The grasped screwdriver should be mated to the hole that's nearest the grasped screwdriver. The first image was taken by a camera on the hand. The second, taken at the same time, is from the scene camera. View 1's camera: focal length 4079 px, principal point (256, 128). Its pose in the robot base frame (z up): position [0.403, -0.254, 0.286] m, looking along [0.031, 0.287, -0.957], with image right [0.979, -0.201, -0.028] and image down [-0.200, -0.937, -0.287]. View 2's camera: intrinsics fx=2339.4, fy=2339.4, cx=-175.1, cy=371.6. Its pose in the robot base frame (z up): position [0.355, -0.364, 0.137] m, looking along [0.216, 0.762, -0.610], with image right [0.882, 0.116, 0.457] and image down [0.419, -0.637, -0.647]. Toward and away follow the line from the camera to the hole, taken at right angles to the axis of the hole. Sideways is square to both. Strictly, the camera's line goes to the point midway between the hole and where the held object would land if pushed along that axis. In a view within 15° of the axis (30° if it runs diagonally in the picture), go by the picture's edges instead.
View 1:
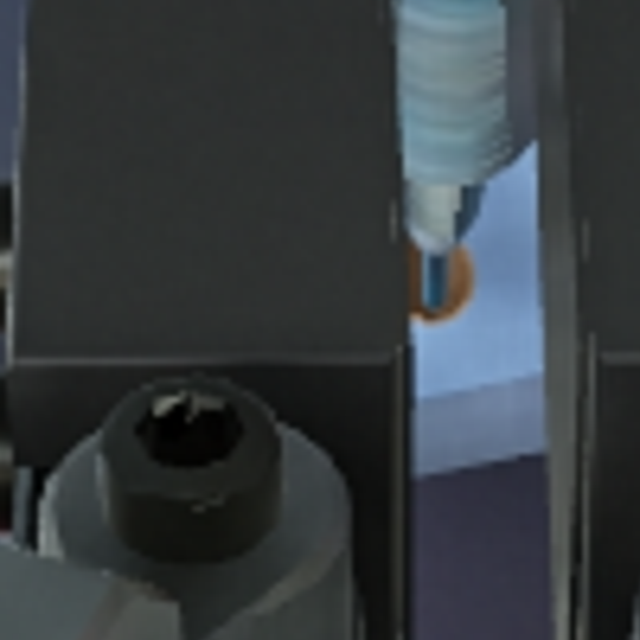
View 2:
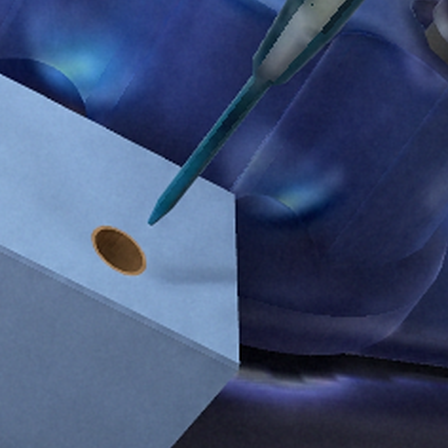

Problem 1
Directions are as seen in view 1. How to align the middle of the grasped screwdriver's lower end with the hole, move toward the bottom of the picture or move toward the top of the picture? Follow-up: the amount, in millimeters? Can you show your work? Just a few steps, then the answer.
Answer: Leading end at (434, 306), hole at (430, 276)
Gap along the axis ≈ 6.4 mm
Pushed straight in, it lands at (432, 330)
Its miss has a component of 54.0 px toward the bottom of the picture
Scale that way ≈ 14.72 px/mm
Offset = 54.0 / 14.72 = 3.7 mm
Answer: 3.7 mm up
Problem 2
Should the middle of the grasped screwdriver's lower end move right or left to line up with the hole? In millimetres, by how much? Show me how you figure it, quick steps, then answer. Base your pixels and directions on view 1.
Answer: Leading end at (434, 306), hole at (430, 276)
Gap along the axis ≈ 6.4 mm
Pushed straight in, it lands at (432, 330)
Its miss has a component of 1.7 px right
Scale that way ≈ 15.18 px/mm
Offset = 1.7 / 15.18 = 0.1 mm
Answer: 0.1 mm left
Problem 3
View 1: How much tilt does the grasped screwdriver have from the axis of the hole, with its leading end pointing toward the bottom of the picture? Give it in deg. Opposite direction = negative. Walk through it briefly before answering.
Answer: Leading end at (434, 306)
50 mm back along its center line: (439, 51)
If it were straight, that would be at (447, 72)
The difference has a component of 22.1 px toward the top of the picture
At about 18.12 px/mm, that's 22.1 / 18.12 = 1.2 mm
Its top leans asin(1.2 / 50) = 1° that way, so its leading end points toward the bottom of the picture
Answer: 1
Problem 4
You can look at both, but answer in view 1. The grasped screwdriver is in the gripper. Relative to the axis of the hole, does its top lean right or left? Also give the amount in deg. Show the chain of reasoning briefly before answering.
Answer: Leading end at (434, 306)
50 mm back along its center line: (439, 51)
If it were straight, that would be at (447, 72)
The difference has a component of 7.9 px left
At about 19.02 px/mm, that's 7.9 / 19.02 = 0.4 mm
Its top leans asin(0.4 / 50) = 0° that way
Answer: 0 degrees
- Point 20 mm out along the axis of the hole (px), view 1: (434, 193)
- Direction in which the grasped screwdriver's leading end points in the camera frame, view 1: [0.04, 0.31, 0.95]
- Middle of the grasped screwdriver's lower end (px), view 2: (150, 223)
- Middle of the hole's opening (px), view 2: (119, 250)
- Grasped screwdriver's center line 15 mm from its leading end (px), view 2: (244, 101)
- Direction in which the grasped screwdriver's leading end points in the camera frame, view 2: [-0.46, 0.66, 0.59]
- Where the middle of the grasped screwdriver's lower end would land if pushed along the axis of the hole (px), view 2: (112, 271)
